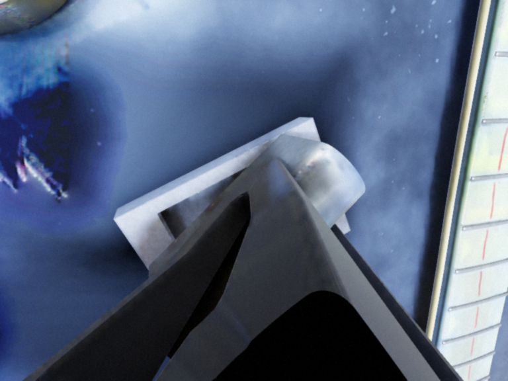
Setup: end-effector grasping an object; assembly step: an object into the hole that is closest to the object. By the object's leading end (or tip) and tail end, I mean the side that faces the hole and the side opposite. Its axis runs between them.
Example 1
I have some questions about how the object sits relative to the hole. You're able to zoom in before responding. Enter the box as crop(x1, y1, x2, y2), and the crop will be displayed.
crop(70, 40, 370, 340)
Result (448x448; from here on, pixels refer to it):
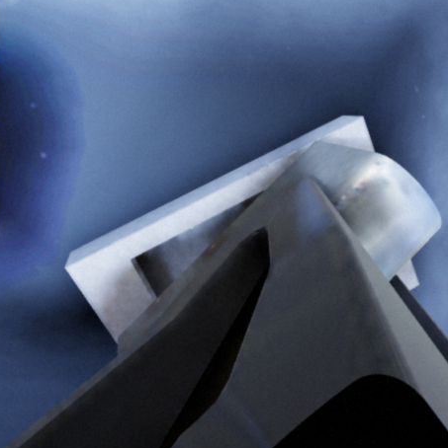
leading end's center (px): (245, 264)
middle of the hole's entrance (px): (246, 237)
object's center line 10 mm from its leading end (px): (256, 280)
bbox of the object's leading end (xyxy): [115, 140, 362, 383]
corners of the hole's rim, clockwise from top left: (127, 260), (327, 157), (349, 217), (163, 319)
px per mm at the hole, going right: 3.3
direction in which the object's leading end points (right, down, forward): [-0.31, -0.26, 0.92]
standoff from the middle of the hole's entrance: 26 mm
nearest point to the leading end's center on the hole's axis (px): (274, 267)
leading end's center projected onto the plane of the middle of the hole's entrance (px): (222, 235)
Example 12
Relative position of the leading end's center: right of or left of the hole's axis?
left
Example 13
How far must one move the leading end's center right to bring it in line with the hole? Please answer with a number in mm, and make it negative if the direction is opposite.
7
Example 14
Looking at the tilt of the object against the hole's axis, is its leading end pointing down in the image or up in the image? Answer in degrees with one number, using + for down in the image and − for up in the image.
-1
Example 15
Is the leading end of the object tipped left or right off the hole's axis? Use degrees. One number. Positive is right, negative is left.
0
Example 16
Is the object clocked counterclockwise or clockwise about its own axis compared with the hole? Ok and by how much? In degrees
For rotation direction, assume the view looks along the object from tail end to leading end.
counterclockwise, 18°
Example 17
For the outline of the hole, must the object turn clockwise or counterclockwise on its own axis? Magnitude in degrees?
clockwise, 18°
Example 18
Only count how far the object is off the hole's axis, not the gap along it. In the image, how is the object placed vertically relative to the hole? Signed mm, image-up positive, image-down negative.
+1 mm
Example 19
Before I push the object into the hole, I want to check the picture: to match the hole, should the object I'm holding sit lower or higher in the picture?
lower
